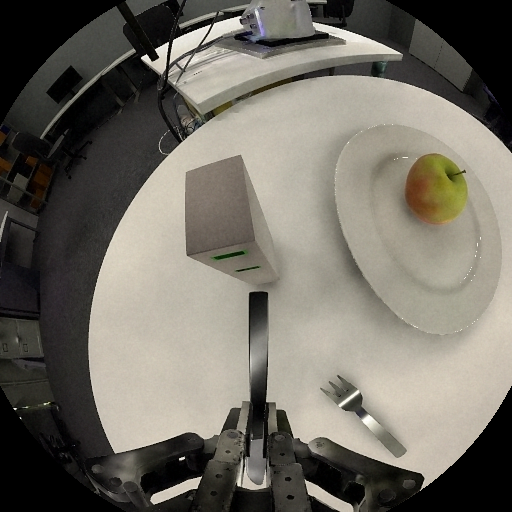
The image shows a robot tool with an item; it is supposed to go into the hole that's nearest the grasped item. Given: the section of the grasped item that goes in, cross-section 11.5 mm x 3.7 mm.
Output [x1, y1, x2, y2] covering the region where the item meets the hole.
[190, 230, 330, 370]
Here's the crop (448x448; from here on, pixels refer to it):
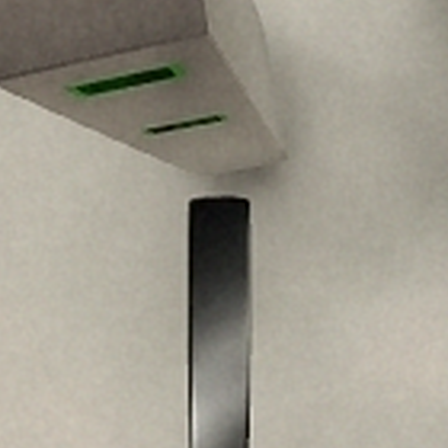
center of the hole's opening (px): (185, 125)
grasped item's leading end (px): (219, 197)
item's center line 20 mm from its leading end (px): (218, 304)
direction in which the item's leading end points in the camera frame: [0.01, -1.00, 0.06]
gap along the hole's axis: 13.6 mm
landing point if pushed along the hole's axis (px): (207, 124)
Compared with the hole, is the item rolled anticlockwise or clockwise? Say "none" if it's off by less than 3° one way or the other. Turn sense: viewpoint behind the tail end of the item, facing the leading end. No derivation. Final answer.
clockwise
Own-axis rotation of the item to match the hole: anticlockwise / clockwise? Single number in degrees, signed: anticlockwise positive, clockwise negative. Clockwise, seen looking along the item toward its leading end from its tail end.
+21
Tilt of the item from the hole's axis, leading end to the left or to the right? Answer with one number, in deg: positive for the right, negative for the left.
+9
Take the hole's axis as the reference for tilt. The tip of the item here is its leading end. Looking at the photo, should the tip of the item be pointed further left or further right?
It should be pointed further left.
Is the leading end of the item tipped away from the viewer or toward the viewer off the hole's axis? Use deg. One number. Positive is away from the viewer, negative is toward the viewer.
-12
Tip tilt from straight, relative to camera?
12° toward the camera.
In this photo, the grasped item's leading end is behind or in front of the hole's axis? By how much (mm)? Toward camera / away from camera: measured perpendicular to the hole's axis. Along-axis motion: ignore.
Can't tell exactly from this view: somewhere between 3.0 mm in front and 9.0 mm behind. A closer look or another angle would help.
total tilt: 15°
